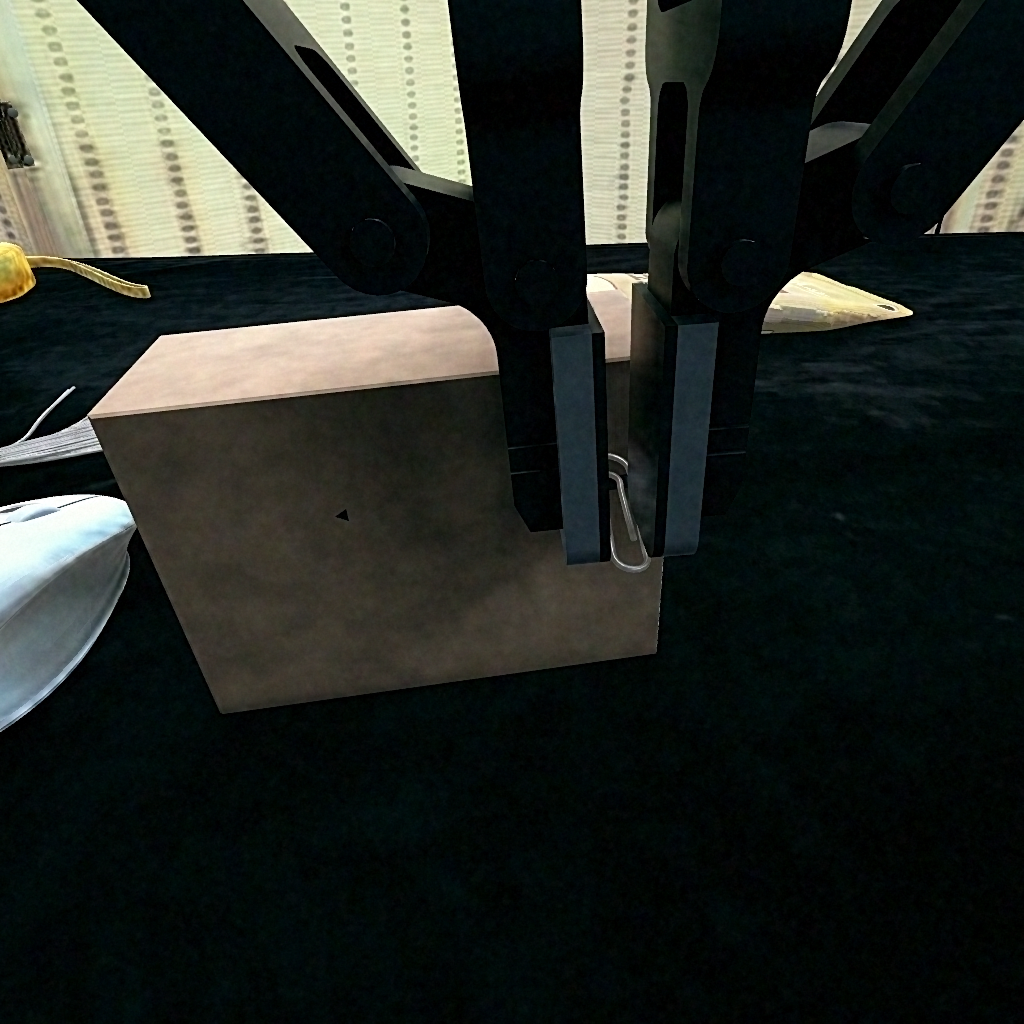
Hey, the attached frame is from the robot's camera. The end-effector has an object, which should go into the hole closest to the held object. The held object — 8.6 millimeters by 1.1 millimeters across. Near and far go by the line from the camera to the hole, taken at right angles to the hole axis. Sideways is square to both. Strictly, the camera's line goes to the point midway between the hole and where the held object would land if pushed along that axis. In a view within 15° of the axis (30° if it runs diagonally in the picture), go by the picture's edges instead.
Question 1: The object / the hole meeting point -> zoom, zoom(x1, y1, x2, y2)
zoom(500, 380, 740, 620)
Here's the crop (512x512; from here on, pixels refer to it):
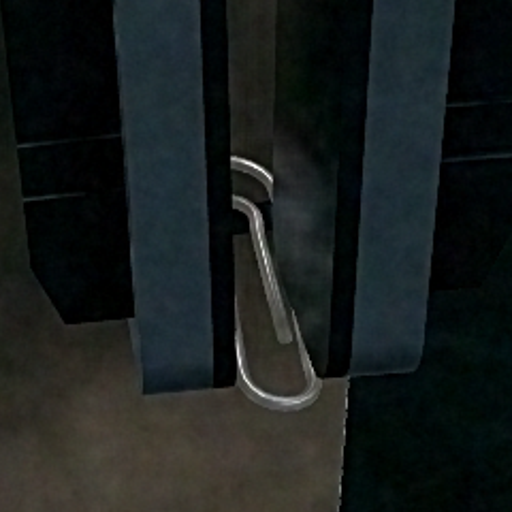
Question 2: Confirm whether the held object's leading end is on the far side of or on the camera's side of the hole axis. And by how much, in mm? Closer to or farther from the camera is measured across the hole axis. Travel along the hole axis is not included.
6.6 mm to the camera's side
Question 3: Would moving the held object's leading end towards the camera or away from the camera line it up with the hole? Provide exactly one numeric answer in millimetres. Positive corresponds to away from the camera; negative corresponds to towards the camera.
6.6
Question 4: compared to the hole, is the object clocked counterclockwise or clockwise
clockwise
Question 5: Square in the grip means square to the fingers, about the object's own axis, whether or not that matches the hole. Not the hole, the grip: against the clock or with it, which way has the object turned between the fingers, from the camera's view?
with
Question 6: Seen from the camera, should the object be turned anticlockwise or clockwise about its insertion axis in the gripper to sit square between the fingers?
Anticlockwise
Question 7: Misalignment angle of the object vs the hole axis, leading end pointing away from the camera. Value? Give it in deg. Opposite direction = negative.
-7
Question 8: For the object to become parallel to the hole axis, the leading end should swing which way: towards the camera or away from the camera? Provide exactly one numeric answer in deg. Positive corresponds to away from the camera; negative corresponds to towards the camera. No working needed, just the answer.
7
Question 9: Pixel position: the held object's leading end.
[227, 158]
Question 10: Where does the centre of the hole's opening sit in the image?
[217, 222]
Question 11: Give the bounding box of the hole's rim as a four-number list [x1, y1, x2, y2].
[162, 202, 273, 242]
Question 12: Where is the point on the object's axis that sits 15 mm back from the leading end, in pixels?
[250, 275]
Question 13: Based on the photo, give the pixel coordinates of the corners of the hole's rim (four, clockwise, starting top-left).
[162, 215], [273, 202], [272, 228], [162, 242]
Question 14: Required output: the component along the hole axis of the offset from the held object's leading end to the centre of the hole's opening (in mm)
1.4
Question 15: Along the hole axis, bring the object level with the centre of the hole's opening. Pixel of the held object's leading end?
[223, 150]
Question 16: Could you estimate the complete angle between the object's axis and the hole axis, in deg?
12
